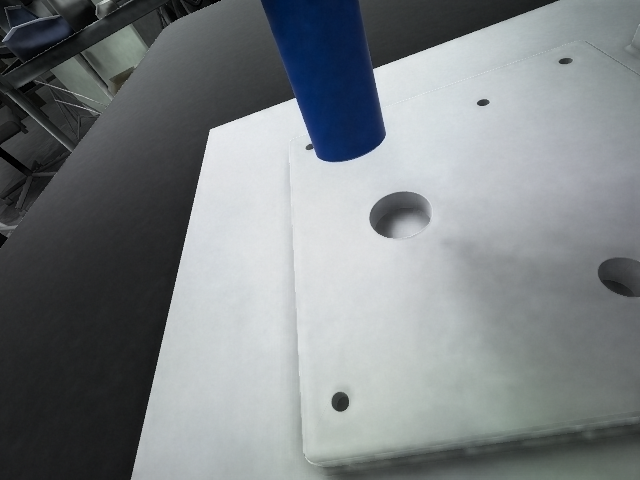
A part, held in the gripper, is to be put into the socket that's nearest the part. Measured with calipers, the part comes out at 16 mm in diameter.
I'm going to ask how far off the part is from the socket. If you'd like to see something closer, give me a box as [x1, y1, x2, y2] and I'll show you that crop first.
[230, 0, 620, 390]
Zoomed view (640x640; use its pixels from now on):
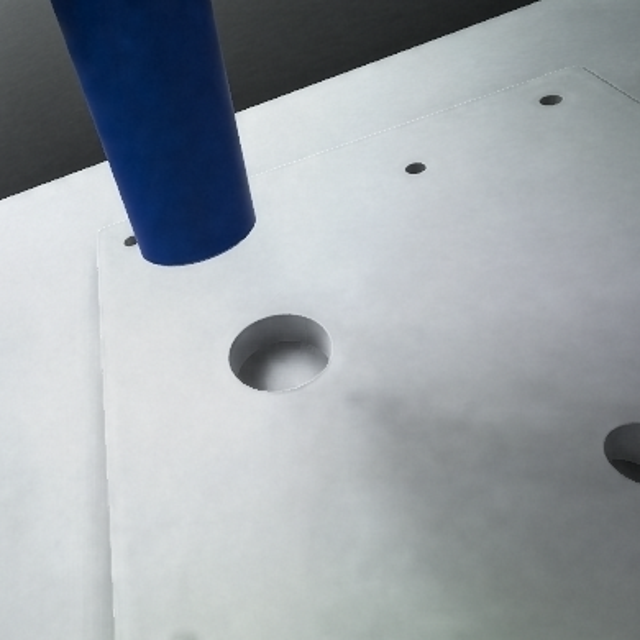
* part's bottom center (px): (197,237)
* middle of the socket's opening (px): (278,350)
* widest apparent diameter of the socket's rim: 103 px
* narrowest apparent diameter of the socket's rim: 75 px
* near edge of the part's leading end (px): (201,263)
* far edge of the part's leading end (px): (194,214)
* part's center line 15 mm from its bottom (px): (165,123)
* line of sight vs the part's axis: 66 deg
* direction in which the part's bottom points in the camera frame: [0.31, 0.73, 0.60]
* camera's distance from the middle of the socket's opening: 9.5 cm
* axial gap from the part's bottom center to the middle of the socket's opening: 0.028 m
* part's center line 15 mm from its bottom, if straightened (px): (166,132)
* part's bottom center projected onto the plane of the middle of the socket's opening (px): (235,363)
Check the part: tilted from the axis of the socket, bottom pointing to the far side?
no
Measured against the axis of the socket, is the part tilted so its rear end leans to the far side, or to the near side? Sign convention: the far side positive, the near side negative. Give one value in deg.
12
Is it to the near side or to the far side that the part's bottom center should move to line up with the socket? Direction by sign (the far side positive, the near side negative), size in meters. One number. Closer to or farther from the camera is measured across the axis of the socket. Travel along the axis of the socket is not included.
0.000
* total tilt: 12 deg
